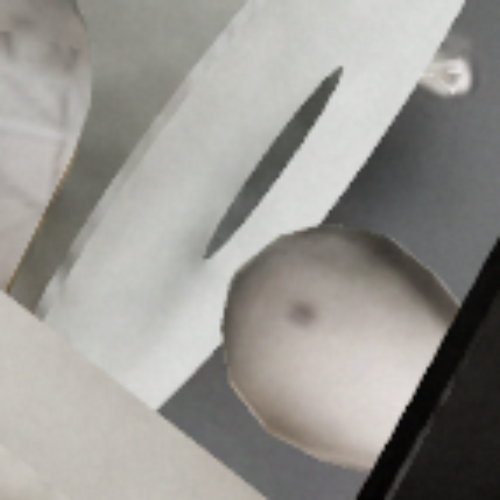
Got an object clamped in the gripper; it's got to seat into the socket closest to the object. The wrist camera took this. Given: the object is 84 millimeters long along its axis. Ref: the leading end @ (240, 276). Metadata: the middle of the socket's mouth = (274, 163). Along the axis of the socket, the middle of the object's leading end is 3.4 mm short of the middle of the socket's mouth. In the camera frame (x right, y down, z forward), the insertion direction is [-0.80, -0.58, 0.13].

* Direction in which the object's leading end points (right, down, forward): [-0.80, -0.50, 0.32]
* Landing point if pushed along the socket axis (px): (206, 251)
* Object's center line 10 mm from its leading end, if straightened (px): (341, 353)
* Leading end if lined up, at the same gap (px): (307, 188)
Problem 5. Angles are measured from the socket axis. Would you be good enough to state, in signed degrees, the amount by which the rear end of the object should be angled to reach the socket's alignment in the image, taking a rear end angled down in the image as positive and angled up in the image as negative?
+3°
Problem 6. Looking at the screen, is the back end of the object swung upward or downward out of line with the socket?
upward
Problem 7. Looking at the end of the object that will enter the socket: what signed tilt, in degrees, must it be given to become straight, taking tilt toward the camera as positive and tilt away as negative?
11°
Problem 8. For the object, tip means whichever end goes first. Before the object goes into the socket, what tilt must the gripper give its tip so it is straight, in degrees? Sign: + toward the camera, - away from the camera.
+11°
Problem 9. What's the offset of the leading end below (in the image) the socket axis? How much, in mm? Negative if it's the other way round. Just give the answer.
9
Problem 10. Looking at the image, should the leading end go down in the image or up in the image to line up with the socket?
Up
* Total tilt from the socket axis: 12°
